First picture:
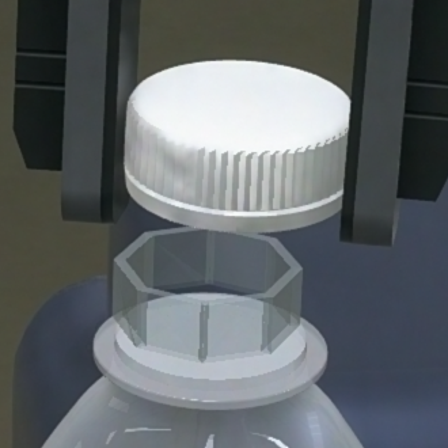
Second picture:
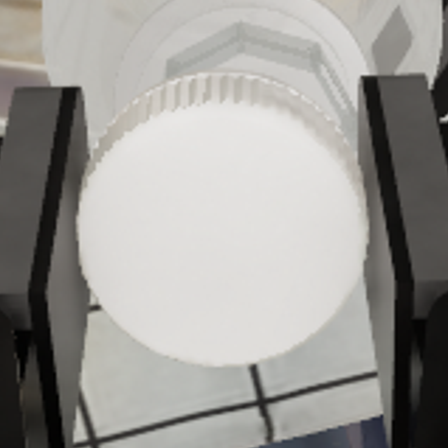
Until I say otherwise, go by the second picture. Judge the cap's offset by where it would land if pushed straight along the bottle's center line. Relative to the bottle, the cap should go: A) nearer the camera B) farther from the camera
A
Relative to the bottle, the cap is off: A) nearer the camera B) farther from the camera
B
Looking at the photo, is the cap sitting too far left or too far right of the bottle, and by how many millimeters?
Too far left, 3.3 mm
